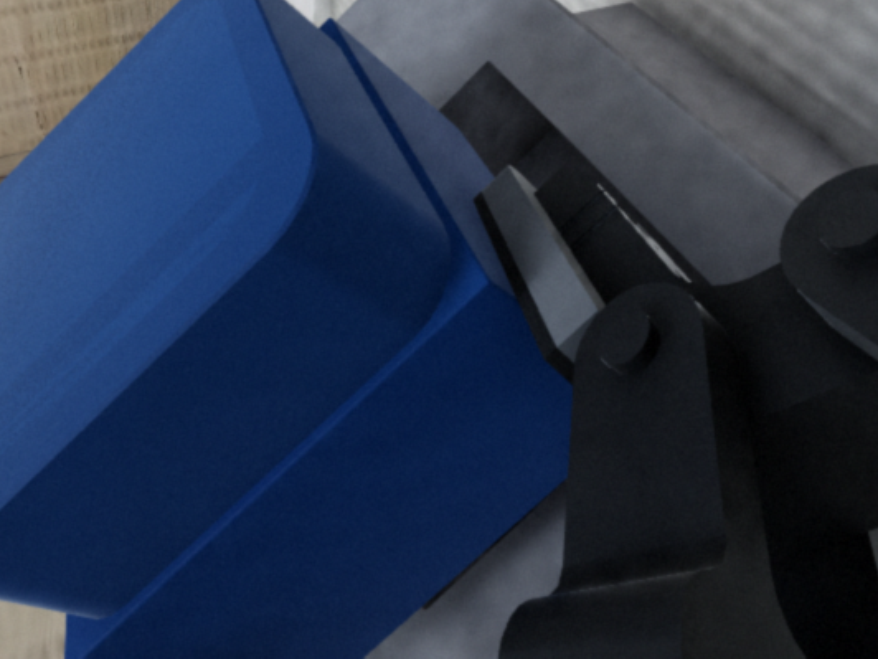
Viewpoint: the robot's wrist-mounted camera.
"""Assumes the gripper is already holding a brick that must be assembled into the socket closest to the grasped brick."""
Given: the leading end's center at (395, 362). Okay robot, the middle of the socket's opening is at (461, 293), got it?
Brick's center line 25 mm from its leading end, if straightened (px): (299, 336)
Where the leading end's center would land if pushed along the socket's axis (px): (420, 369)
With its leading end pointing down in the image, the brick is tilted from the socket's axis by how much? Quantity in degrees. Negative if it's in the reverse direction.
8
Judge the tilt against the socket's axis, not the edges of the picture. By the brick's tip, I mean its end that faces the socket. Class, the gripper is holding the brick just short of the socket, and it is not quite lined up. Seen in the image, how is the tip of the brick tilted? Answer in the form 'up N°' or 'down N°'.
down 8°
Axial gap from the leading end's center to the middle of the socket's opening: 7.8 mm
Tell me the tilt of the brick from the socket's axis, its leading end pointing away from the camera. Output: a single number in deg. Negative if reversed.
-10
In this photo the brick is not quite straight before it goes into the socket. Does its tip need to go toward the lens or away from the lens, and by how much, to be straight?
Away from the lens, 10°
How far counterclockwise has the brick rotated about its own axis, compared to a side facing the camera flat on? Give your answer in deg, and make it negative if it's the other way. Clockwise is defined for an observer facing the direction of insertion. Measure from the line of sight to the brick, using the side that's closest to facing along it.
-31
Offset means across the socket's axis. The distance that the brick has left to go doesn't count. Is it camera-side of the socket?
No.
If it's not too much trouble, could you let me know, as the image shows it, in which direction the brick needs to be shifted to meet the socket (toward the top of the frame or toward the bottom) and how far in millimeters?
Toward the top of the frame, 13.9 mm
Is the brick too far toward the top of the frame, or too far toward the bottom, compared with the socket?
Too far toward the bottom
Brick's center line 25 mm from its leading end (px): (289, 304)
